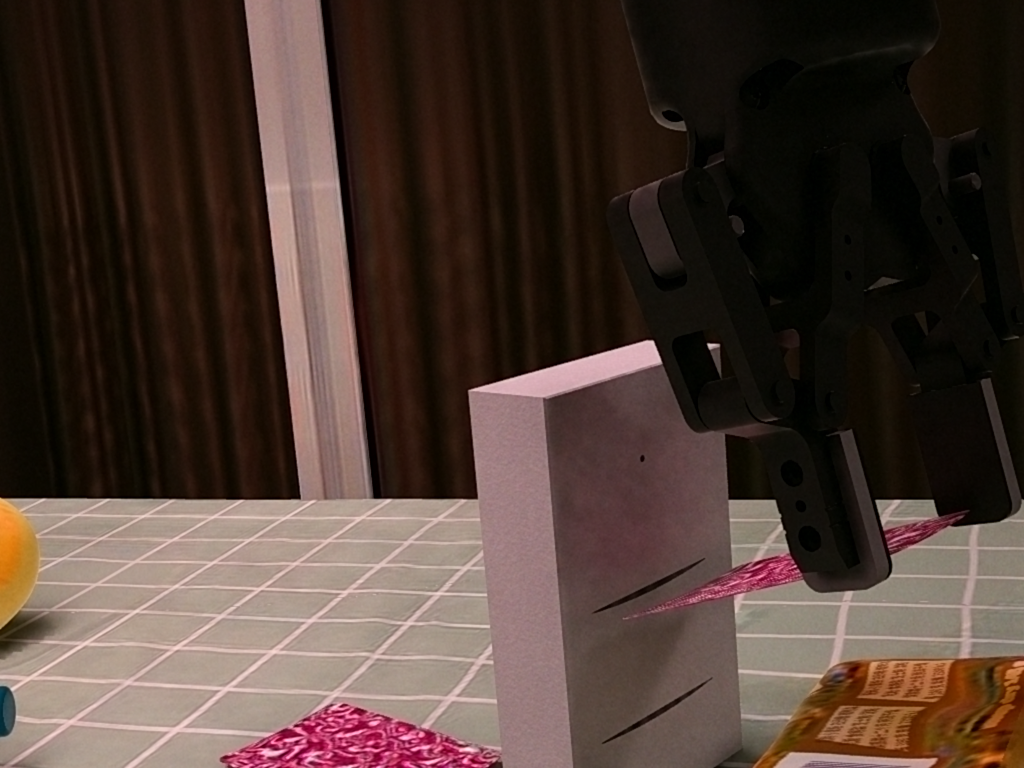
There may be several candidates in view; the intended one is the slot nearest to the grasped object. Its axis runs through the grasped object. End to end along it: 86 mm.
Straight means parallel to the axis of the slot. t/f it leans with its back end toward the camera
true

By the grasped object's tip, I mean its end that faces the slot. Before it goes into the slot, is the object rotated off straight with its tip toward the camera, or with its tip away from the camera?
It's rotated with its tip away from the camera.

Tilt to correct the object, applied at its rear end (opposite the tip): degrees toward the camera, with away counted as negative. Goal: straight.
-11.6°

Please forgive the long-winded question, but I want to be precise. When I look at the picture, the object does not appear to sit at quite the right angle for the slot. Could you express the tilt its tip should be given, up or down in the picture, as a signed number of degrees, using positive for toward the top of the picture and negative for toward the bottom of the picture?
+17.4°

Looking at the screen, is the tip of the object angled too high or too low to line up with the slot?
Too low

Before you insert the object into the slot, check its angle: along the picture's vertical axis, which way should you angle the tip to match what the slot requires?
Up
